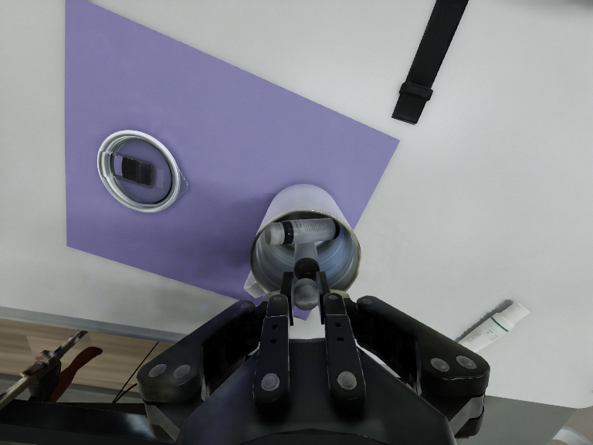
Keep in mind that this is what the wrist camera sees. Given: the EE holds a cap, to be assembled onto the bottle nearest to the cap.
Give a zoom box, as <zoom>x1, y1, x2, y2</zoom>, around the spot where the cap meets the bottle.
<zoom>270, 240, 370, 340</zoom>
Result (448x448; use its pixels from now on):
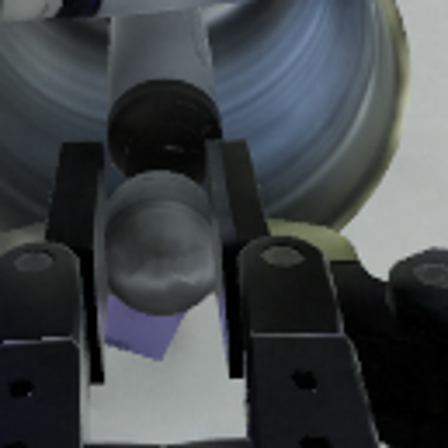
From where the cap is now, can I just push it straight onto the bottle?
Not yet. Swing the cap's tail end 15° farther from the camera, pivoting on its leading end. Move the cap 1.9 mm right and 2.8 mm closer to the camera. Then guide it straight on.
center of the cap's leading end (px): [160, 226]
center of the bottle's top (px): [166, 169]
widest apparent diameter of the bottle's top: 82 px
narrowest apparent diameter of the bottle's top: 69 px
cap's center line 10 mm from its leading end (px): [160, 250]
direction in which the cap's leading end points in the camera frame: [0.03, -0.09, 1.00]
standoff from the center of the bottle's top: 13.7 mm
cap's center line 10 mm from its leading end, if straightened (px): [161, 264]
